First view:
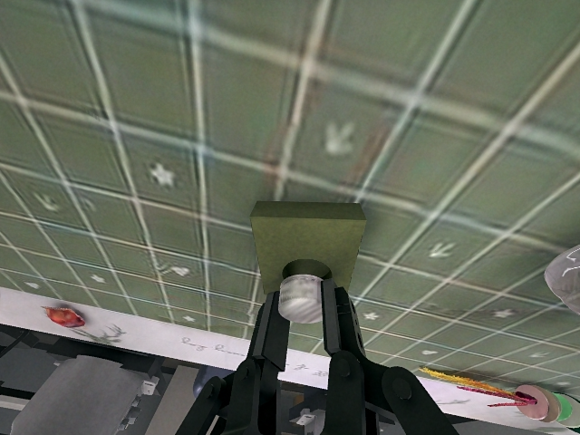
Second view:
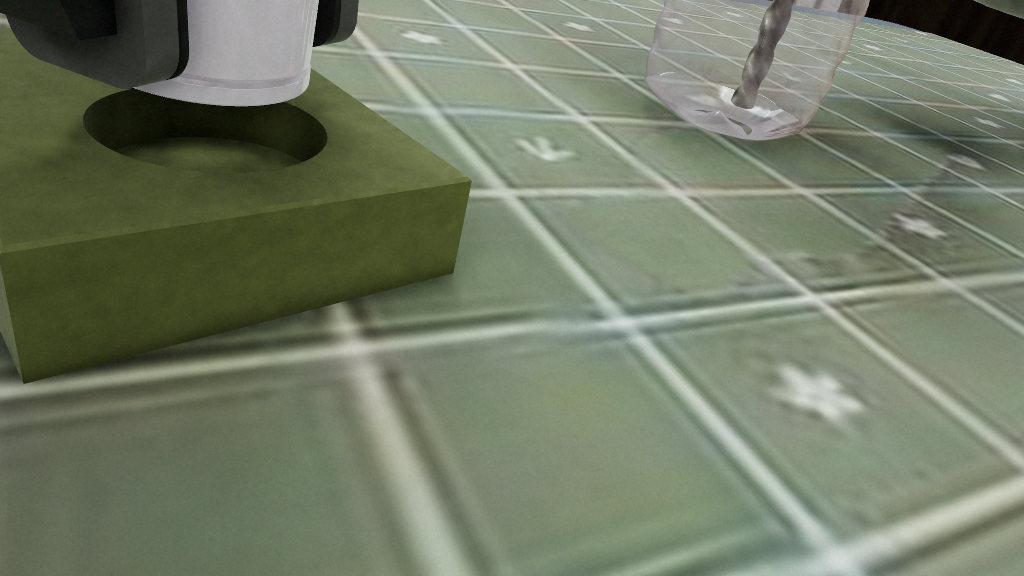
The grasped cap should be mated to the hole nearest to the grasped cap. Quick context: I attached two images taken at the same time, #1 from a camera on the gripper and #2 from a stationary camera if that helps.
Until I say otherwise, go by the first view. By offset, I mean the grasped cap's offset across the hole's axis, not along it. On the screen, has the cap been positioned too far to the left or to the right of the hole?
It has been positioned too far to the left.
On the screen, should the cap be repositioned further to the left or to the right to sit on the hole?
It should be repositioned further to the right.
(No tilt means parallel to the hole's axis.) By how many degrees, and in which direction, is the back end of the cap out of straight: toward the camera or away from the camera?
3°, away from the camera
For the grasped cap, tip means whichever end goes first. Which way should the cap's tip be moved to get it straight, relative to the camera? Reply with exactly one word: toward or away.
away
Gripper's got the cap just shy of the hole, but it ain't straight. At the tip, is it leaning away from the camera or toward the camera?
Toward
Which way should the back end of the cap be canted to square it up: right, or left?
It should be canted left.
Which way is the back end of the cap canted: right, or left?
It's canted right.
